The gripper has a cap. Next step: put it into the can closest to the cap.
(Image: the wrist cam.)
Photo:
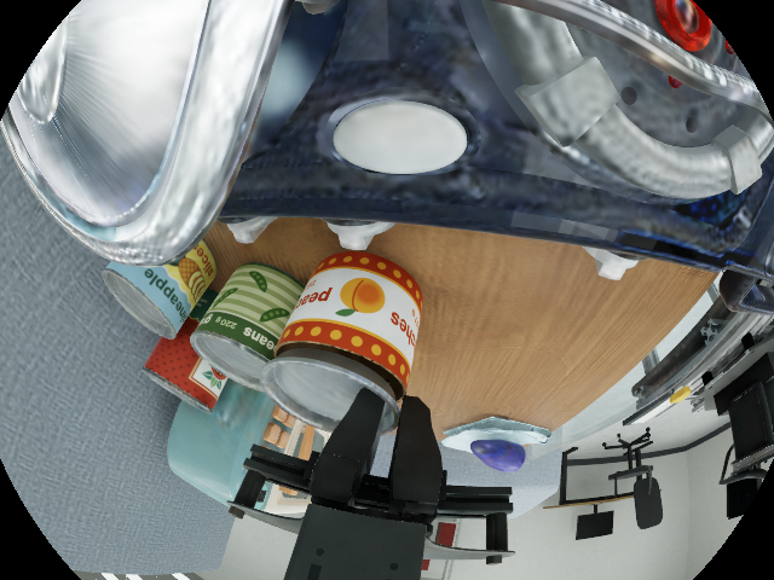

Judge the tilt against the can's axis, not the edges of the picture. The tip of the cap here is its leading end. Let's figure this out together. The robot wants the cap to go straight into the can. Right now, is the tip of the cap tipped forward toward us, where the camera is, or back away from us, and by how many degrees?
Back away from us, 9.1 degrees.
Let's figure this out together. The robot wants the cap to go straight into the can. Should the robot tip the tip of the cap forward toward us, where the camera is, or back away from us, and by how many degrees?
Forward toward us, 9.1 degrees.
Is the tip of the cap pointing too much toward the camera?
No
